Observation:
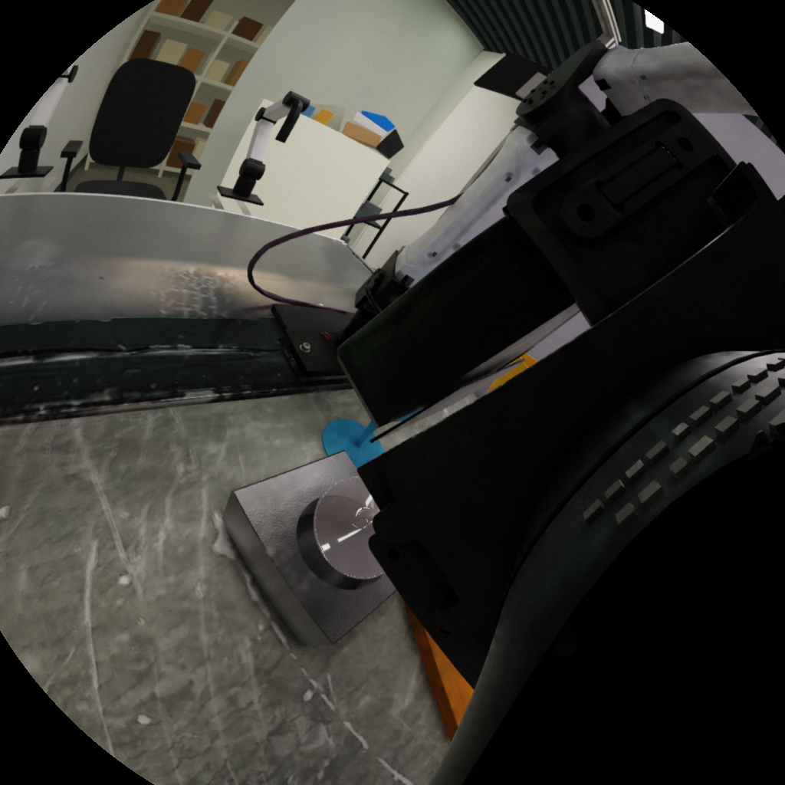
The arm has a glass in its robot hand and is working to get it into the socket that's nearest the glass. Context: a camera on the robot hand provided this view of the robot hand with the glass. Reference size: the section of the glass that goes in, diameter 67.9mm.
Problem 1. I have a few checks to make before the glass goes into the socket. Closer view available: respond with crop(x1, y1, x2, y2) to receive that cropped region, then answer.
crop(270, 480, 450, 660)
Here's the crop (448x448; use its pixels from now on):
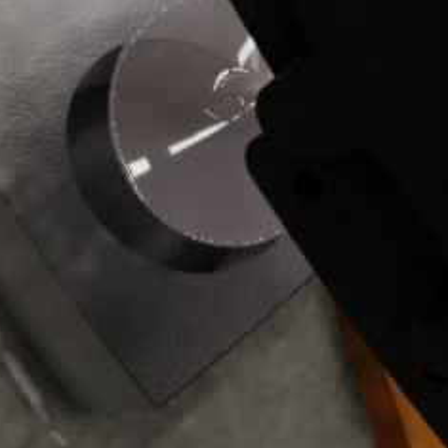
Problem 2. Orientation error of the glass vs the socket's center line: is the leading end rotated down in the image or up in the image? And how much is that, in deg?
12.8° up
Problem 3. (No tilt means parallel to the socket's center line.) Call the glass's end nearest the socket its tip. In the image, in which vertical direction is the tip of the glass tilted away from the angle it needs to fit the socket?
Up
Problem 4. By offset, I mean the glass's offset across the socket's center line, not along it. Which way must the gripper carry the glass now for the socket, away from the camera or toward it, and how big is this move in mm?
Toward the camera, 5 mm.
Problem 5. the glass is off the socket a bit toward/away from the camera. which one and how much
away, 5 mm
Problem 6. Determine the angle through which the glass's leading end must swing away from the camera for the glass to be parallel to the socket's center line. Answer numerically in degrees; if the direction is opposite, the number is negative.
-7.0
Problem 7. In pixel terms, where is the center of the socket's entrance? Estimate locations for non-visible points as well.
(188, 150)
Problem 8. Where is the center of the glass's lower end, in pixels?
(228, 117)
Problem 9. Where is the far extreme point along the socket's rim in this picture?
(265, 92)
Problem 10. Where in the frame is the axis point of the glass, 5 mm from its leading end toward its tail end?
(238, 115)
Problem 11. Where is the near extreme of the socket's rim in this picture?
(95, 216)
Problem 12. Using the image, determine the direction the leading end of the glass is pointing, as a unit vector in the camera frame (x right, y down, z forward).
[-0.60, 0.45, 0.66]
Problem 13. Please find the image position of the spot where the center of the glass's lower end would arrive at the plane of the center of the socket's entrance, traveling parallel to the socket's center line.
(198, 139)
